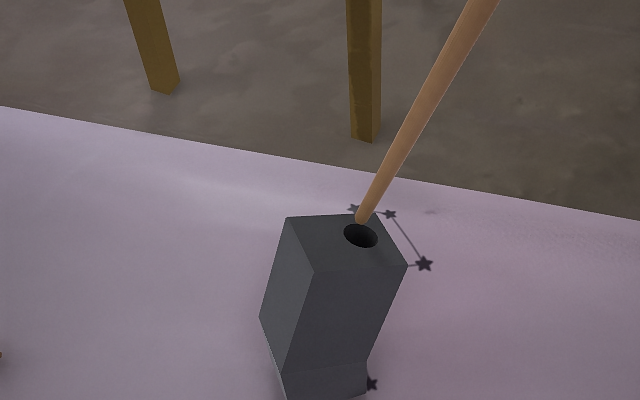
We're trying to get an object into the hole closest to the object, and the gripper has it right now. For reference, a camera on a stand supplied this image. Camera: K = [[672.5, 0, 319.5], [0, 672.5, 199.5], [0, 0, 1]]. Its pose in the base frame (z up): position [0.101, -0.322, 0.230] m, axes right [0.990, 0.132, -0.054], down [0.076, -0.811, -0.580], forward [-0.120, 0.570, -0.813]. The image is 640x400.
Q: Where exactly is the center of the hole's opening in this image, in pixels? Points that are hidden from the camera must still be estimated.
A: [360, 235]
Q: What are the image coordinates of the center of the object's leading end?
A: [359, 220]
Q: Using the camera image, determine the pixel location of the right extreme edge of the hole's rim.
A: [378, 241]
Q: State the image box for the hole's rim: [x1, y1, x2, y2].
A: [343, 223, 378, 248]
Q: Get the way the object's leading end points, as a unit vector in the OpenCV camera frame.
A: [-0.32, 0.66, 0.68]
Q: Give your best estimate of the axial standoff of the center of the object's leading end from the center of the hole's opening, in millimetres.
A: 1.8 mm
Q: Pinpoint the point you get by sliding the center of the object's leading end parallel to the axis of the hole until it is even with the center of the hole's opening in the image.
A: [357, 225]
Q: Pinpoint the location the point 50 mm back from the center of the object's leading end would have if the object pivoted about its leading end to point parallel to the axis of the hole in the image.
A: [415, 65]
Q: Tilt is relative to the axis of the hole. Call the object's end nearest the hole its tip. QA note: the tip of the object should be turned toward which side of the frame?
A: Right
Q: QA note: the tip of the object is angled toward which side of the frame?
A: Left
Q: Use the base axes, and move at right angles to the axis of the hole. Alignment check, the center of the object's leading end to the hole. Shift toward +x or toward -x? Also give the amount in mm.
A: +x, 1.2 mm
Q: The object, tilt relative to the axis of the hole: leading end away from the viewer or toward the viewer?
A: away
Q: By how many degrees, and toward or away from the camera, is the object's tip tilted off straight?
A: 7 degrees, away from the camera.
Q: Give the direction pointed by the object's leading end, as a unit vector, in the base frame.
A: [-0.35, -0.19, -0.92]
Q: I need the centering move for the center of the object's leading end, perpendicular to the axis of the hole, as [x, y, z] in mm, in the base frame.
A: [1.2, -4.0, 1.1]
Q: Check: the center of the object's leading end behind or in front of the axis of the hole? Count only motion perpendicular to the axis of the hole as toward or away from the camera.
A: behind
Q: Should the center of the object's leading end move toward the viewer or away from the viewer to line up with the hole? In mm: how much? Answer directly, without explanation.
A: toward, 4.0 mm
